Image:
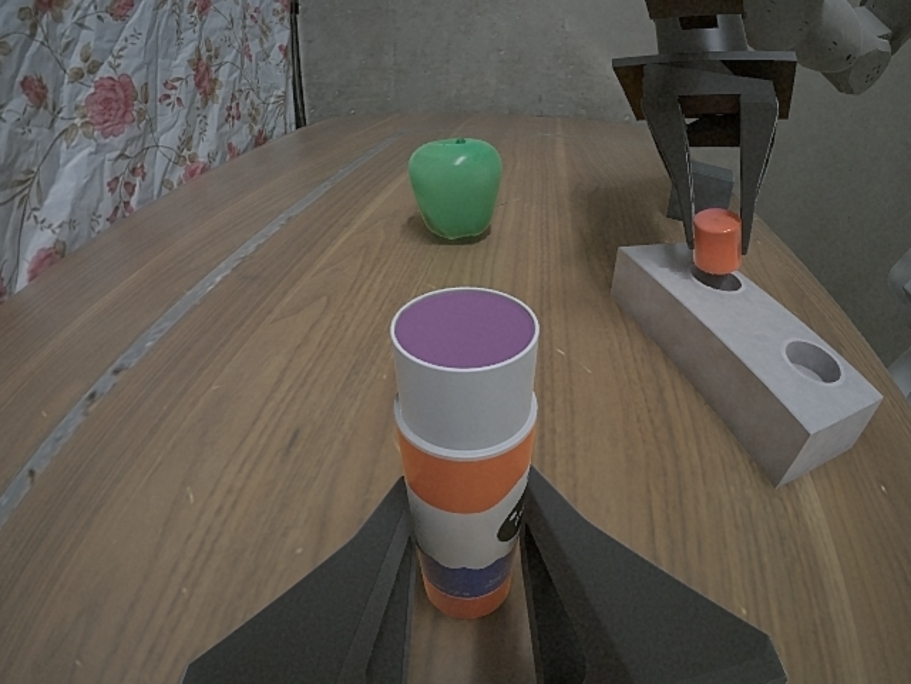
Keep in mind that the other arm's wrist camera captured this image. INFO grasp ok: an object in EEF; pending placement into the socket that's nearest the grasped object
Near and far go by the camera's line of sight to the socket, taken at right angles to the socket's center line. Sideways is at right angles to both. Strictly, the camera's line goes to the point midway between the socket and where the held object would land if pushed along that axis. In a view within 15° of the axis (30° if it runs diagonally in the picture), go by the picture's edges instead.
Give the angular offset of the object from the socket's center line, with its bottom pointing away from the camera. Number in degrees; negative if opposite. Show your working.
If it were straight, the object would be seen about 69° from end-on
It's seen about 57° from end-on
Its back end leans 69 - 57 = 12° towards the camera, so its bottom points away from the camera
Final answer: +12
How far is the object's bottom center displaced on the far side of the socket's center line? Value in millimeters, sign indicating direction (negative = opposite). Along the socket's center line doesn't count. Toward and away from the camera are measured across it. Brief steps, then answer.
Bottom at [717, 260], socket at [716, 277]
Gap along the axis ≈ 10.0 mm
Pushed straight in, it lands at [713, 276]
Its miss has a component of 0.0 px away from the camera
Scale that way ≈ 0.71 px/mm
Offset = 0.0 / 0.71 = 0.0 mm
Final answer: 0.0
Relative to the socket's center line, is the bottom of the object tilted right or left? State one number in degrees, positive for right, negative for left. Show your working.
Bottom at [717, 260]
20 mm back along its center line: [717, 228]
If it were straight, that would be at [725, 226]
The difference has a component of 7.8 px left
At about 1.85 px/mm, that's 7.8 / 1.85 = 4.2 mm
Its back end leans asin(4.2 / 20) = 12° that way, so its bottom points right
Final answer: +12
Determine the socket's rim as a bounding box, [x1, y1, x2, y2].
[690, 264, 741, 291]
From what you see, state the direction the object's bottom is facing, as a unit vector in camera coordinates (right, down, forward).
[0.31, 0.74, 0.60]
